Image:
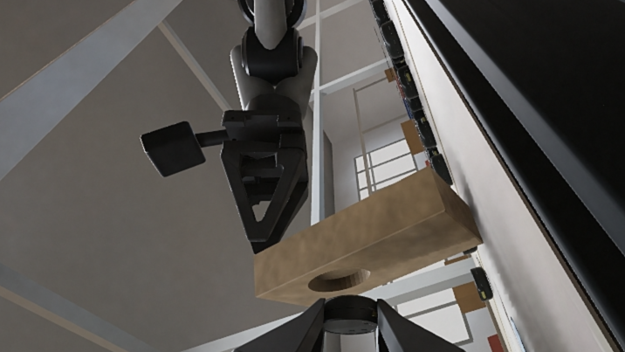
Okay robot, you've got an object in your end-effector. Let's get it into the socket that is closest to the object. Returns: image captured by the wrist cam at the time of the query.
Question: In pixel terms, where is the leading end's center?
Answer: [350, 300]
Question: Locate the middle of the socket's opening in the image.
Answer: [339, 280]
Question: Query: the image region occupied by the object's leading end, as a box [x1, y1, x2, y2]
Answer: [323, 292, 376, 308]
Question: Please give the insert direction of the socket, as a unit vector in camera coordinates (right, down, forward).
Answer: [-0.21, -0.82, 0.54]
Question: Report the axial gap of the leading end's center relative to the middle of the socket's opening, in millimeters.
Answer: 18.1 mm
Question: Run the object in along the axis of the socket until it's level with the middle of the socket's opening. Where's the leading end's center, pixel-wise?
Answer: [343, 265]
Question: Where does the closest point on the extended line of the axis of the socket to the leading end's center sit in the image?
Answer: [345, 313]
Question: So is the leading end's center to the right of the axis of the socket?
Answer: yes
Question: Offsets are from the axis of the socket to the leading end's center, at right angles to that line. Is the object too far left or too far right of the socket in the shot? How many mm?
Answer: Right, 3.4 mm
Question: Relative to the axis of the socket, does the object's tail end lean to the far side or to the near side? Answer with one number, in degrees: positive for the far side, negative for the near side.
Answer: -1
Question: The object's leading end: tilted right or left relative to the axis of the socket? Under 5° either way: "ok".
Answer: right
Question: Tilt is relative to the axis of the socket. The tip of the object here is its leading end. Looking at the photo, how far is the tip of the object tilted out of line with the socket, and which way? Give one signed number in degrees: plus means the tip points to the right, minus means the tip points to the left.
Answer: 11°
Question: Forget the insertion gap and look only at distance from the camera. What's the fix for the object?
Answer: Move it away from the camera.
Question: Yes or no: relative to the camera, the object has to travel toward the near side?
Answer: No
